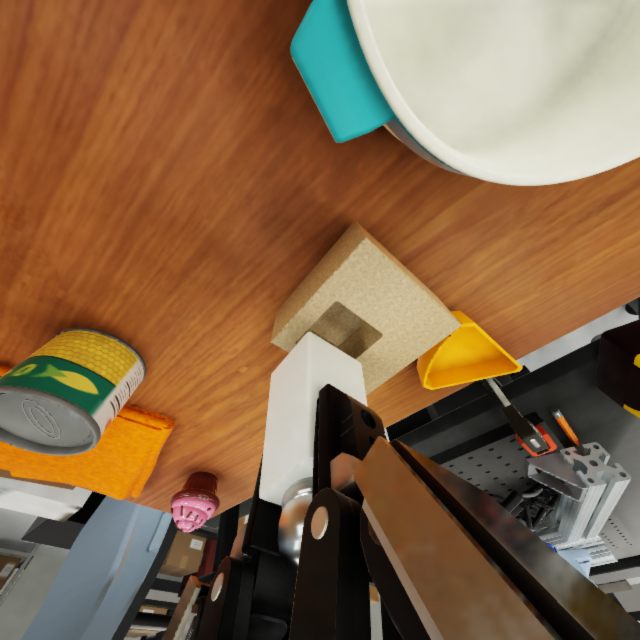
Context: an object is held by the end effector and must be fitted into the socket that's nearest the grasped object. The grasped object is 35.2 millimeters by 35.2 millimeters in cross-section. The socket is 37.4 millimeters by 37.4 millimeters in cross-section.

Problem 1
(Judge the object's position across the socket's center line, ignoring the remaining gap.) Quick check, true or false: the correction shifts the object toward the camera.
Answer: True
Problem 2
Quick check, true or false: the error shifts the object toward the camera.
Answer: False
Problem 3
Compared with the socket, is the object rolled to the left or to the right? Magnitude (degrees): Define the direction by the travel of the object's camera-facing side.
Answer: Left, 2°
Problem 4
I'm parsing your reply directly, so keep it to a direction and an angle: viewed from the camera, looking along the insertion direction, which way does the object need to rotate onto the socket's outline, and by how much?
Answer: clockwise 2°
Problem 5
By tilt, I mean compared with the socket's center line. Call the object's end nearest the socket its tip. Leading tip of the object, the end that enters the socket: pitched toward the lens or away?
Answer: Away
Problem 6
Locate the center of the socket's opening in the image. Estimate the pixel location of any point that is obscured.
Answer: (338, 339)
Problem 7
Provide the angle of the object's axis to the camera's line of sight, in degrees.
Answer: 41°
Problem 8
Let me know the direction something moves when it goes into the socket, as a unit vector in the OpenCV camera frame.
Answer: [-0.03, -0.56, 0.83]
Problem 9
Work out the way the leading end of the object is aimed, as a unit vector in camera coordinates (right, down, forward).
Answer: [-0.03, -0.50, 0.87]
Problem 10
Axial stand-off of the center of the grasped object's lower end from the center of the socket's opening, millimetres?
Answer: 18 mm
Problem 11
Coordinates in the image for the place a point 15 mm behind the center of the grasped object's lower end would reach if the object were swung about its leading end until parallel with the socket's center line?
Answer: (316, 390)
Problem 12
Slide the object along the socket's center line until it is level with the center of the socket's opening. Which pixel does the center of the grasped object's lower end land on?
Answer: (315, 346)
